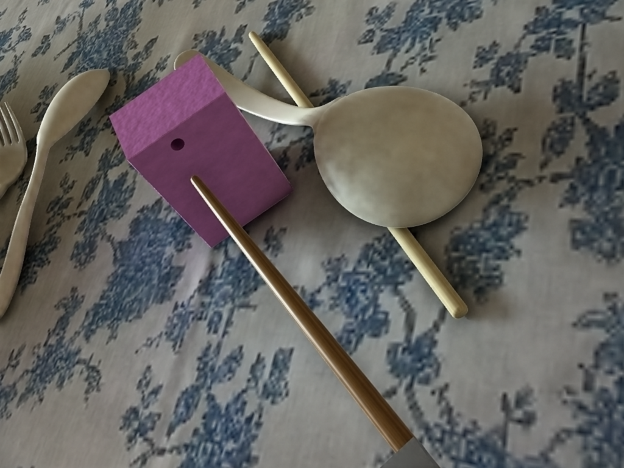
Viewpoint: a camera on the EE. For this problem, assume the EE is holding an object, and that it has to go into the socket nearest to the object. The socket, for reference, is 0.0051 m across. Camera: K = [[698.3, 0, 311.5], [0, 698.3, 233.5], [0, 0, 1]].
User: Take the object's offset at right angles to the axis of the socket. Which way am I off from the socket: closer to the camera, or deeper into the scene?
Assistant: Closer to the camera.

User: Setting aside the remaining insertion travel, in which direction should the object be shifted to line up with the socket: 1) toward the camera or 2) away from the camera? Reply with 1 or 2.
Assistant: 2

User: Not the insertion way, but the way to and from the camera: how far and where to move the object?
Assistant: 3.0 mm farther from the camera

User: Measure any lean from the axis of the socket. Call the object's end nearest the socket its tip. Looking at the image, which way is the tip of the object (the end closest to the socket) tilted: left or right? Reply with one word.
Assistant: left

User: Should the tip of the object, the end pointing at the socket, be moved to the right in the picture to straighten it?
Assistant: Yes

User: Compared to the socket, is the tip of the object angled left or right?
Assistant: Left.

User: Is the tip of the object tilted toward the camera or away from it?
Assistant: toward
